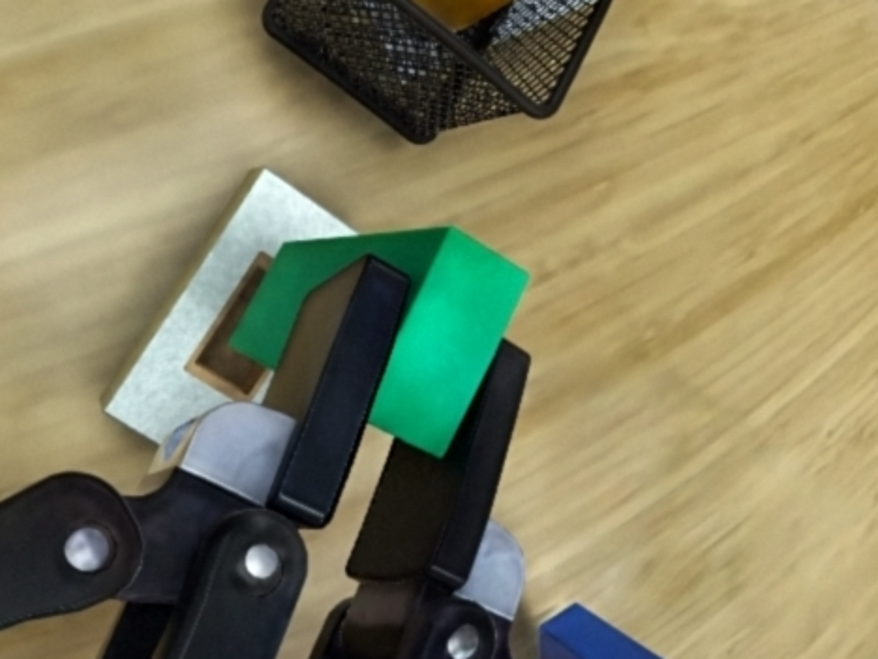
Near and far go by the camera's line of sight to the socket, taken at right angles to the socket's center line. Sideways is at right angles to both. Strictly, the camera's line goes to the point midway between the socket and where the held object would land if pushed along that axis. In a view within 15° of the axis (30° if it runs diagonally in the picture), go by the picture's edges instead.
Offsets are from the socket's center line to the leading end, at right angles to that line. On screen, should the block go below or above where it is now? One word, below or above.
below
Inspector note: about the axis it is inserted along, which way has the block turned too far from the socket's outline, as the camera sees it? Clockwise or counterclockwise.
counterclockwise
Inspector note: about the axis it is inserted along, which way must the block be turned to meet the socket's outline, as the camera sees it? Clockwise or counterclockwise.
clockwise
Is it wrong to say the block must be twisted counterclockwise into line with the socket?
Yes
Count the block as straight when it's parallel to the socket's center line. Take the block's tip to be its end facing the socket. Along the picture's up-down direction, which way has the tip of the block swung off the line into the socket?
Downward
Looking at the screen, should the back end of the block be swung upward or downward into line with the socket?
downward
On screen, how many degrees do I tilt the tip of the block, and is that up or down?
3°, up
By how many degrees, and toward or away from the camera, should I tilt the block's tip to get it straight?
3 degrees, toward the camera.
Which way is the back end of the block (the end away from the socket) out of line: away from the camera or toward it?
Toward it
